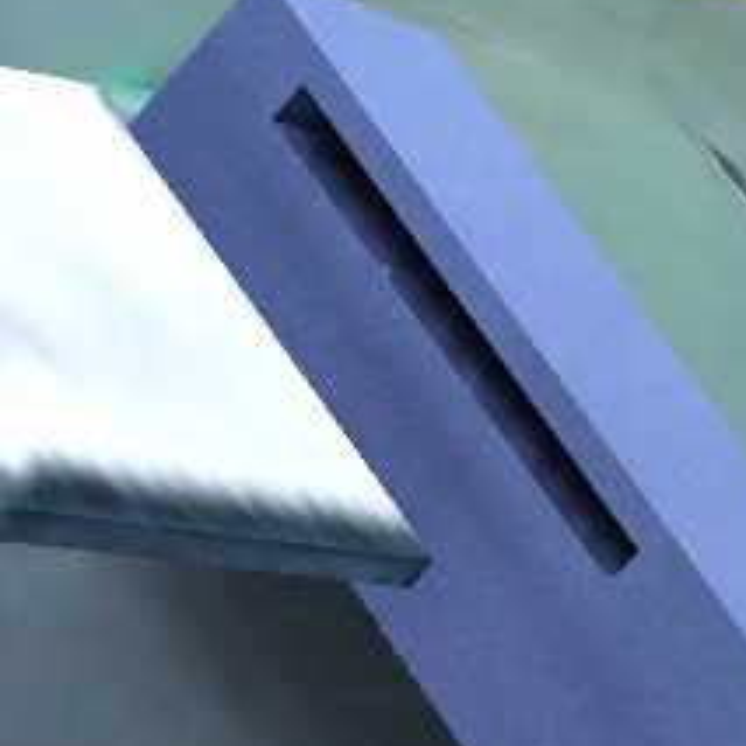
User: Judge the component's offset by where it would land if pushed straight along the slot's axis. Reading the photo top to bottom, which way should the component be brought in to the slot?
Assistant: Toward the top
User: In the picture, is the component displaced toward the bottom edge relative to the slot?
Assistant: Yes
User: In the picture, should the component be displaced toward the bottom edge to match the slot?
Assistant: No
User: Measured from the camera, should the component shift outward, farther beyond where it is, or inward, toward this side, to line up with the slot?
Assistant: Inward
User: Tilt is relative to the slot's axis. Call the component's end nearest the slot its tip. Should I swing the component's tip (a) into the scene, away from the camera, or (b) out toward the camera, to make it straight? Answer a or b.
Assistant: a
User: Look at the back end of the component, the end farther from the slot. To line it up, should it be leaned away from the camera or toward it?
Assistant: Toward it
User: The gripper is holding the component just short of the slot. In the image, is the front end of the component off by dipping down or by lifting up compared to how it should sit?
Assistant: up
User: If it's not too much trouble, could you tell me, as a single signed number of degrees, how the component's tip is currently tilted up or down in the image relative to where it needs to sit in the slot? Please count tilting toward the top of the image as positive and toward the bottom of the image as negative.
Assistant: +7°
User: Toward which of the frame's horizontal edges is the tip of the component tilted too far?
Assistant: Toward the top edge
